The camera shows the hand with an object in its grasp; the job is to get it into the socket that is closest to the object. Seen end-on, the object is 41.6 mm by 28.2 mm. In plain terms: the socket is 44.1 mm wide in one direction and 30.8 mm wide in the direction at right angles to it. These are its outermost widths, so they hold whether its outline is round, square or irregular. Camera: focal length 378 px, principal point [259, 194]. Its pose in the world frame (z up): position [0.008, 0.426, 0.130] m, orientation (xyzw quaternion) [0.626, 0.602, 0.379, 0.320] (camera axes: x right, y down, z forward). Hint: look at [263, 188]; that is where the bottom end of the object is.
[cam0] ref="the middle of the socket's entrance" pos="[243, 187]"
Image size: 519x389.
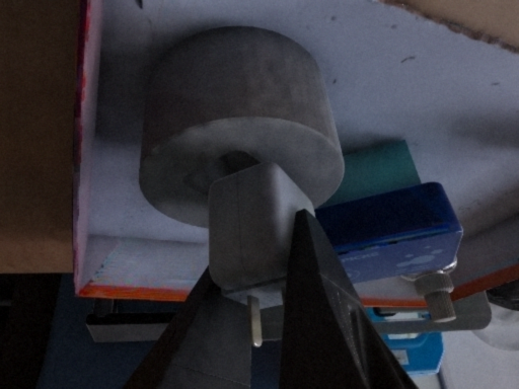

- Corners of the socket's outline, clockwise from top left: [177, 180], [238, 146], [303, 192], [247, 217]
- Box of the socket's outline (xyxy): [177, 146, 303, 217]
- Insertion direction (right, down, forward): [-0.09, -0.86, 0.51]
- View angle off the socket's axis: 58°
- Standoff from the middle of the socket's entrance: 3 mm
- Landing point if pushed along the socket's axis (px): [262, 181]
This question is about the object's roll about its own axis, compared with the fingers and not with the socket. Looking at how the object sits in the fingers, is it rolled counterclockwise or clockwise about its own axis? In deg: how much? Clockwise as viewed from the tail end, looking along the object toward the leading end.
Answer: 8° clockwise
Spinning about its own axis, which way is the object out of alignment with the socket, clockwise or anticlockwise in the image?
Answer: It's out clockwise.
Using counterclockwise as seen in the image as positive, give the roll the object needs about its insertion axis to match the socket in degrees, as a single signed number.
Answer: 8
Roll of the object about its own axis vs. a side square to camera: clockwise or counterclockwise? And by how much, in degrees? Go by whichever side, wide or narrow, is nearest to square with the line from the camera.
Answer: 25° counterclockwise
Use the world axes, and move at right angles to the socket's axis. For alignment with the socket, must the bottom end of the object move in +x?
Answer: Yes
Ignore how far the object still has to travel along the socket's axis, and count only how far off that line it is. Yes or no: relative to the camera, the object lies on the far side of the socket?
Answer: No
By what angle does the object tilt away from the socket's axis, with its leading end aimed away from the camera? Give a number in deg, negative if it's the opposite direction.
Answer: 0
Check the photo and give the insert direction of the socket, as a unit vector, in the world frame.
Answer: [0.00, 0.00, -1.00]
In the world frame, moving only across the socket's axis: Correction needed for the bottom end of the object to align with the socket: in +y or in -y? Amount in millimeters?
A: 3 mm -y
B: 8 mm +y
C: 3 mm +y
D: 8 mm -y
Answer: D
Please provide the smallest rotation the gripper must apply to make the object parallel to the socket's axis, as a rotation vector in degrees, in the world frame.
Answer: [-1, 0, 0]
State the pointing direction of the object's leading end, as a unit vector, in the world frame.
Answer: [0.00, 0.01, -1.00]
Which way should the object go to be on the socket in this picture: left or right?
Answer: left
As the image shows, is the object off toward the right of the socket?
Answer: Yes
